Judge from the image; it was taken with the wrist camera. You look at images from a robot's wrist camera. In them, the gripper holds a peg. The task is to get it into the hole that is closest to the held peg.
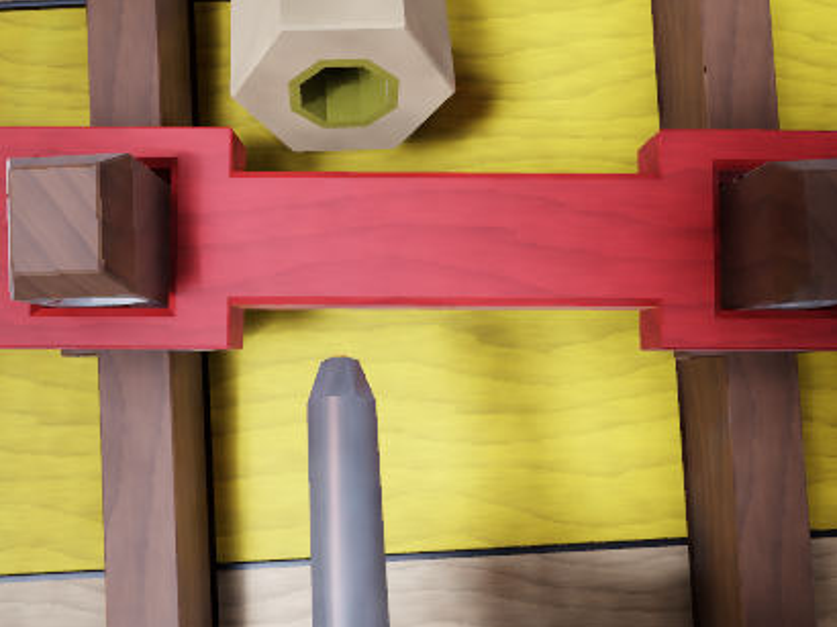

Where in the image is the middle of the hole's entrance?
(344, 95)
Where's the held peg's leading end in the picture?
(339, 361)
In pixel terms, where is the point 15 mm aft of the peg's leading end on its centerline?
(345, 505)
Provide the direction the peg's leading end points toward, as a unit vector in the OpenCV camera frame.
[-0.07, -0.91, 0.41]
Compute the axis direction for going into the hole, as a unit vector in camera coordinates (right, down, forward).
[-0.07, -0.91, 0.42]
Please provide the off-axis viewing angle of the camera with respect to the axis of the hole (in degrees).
52°
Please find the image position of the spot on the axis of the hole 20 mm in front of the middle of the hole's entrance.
(352, 237)
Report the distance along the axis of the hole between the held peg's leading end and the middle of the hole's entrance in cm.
3.63 cm
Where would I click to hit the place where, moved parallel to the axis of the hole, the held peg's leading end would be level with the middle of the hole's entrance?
(326, 80)
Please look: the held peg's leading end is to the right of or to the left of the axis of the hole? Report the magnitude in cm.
left, 0.20 cm
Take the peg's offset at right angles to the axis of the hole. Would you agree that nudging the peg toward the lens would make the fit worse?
Yes
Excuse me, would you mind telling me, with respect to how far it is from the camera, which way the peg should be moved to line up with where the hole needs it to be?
Farther from the camera
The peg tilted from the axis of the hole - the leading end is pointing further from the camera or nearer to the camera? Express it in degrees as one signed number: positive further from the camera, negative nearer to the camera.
0
